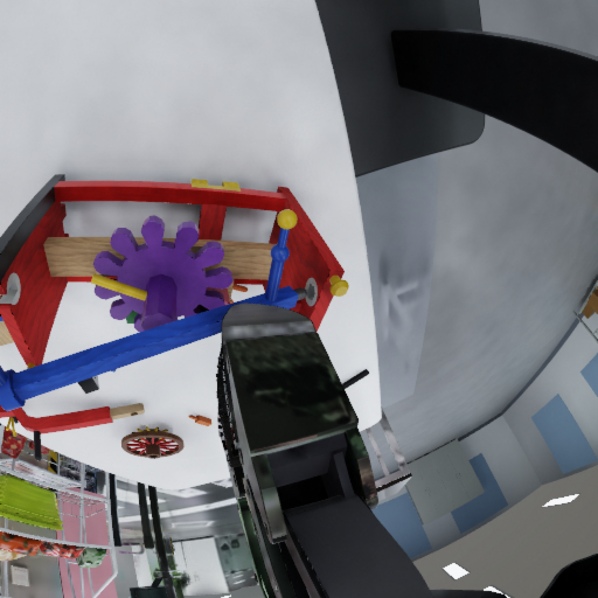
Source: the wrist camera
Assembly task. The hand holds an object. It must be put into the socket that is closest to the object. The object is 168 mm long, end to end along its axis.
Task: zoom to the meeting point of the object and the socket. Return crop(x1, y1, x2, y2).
crop(240, 230, 360, 350)
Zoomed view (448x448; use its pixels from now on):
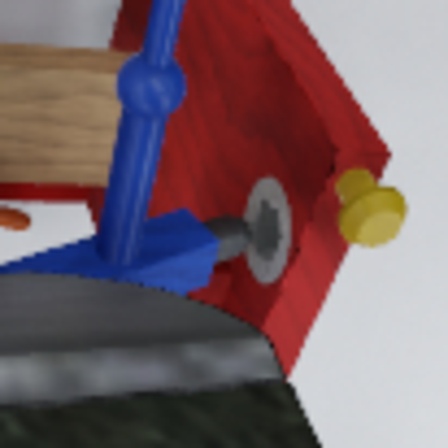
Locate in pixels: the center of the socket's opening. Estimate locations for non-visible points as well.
x=268, y=230
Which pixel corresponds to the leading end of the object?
x=243, y=230
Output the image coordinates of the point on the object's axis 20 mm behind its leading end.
x=124, y=269
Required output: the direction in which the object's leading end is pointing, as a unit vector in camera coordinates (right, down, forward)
[0.78, -0.26, 0.57]
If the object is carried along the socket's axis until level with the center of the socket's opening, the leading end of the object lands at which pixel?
x=268, y=231
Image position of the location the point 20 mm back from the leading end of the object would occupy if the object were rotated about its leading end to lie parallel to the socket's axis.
x=106, y=228
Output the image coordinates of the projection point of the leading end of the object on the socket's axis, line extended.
x=243, y=230
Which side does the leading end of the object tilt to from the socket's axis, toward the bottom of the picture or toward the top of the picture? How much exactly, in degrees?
Up, 15°
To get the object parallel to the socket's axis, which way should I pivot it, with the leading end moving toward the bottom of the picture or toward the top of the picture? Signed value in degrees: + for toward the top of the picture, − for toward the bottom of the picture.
-15
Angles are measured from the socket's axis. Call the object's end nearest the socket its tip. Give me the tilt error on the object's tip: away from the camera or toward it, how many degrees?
Away from the camera, 12°
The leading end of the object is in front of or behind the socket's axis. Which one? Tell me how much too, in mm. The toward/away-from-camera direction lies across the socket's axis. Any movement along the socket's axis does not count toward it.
In front, 0.2 mm
